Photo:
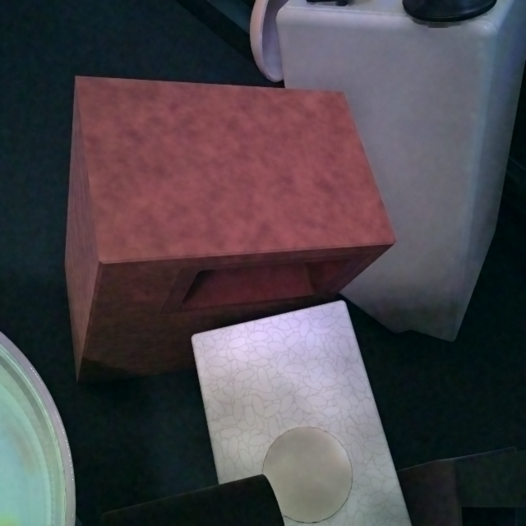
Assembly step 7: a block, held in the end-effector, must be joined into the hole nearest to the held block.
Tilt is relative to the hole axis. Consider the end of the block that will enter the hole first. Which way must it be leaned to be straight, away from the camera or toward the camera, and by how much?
Away from the camera, 2°
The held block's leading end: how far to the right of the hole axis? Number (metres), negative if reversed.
-0.0014
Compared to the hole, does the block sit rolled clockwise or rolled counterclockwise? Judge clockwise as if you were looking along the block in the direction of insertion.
counterclockwise
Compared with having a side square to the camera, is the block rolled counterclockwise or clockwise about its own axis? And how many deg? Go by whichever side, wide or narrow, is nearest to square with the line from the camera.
clockwise, 3 degrees
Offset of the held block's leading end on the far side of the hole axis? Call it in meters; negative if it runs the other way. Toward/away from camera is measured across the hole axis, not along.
0.0019
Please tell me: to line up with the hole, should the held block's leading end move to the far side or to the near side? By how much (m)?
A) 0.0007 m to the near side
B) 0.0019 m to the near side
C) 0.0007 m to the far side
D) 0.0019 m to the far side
B
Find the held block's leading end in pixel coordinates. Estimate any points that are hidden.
(268, 326)
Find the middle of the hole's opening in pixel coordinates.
(263, 284)
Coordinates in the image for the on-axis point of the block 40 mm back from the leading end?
(307, 489)
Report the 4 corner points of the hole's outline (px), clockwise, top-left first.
(199, 270), (352, 258), (313, 295), (177, 309)
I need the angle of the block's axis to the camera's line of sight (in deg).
77 degrees
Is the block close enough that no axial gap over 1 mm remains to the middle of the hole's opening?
no
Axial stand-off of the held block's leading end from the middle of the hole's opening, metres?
0.0110 m
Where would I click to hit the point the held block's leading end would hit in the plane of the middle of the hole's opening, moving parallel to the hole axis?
(259, 287)
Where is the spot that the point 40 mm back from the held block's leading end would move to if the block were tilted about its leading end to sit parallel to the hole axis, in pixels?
(308, 489)
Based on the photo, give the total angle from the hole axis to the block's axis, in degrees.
2 degrees
